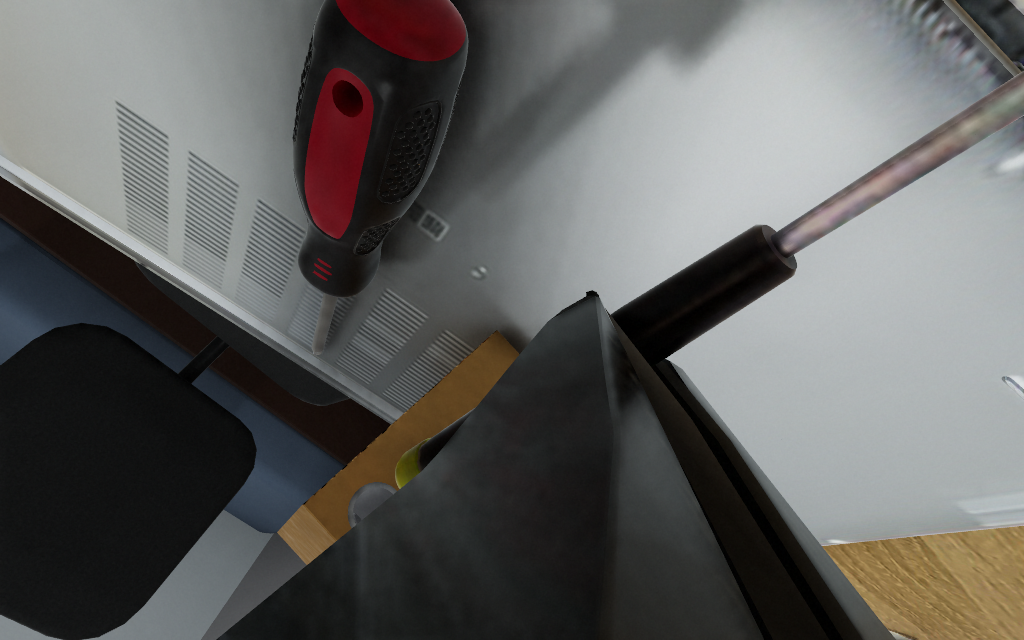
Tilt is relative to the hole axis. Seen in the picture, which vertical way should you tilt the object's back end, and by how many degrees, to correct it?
Down, 5°

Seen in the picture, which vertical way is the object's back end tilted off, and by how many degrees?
Up, 5°

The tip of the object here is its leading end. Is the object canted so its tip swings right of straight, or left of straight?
Left

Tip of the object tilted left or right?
Left

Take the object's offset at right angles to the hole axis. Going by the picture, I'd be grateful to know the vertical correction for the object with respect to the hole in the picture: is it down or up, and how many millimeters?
Down, 2.7 mm
